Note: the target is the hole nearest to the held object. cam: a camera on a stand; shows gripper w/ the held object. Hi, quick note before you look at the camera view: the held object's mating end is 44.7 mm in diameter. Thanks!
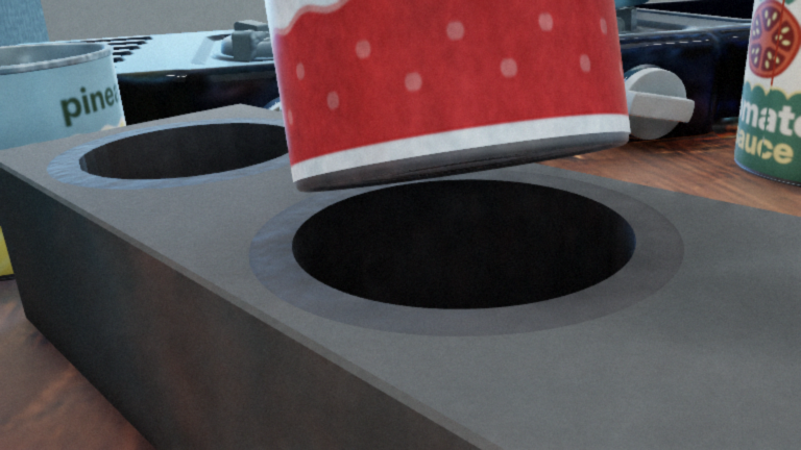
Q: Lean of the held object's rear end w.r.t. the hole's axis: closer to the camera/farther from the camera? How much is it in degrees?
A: 18.7° farther

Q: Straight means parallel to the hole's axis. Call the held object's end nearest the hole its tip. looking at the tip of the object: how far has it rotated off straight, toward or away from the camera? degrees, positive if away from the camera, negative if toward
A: -18.7°

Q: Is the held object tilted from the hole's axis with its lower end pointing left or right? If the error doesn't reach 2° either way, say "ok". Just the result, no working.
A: Right

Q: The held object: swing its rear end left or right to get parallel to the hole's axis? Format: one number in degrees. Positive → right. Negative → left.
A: +7.0

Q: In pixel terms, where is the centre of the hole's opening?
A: (460, 229)

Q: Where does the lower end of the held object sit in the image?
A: (459, 169)

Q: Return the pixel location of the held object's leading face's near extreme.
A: (450, 163)

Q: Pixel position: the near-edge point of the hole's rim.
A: (461, 309)

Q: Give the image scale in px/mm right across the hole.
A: 7.3

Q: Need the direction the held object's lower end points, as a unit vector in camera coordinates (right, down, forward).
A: [0.14, 0.99, 0.03]

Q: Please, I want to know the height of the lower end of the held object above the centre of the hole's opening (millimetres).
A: 8

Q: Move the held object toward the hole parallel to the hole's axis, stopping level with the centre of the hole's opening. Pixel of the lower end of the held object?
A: (460, 228)

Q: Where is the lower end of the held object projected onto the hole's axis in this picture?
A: (459, 170)

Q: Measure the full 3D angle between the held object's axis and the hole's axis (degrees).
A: 19.9
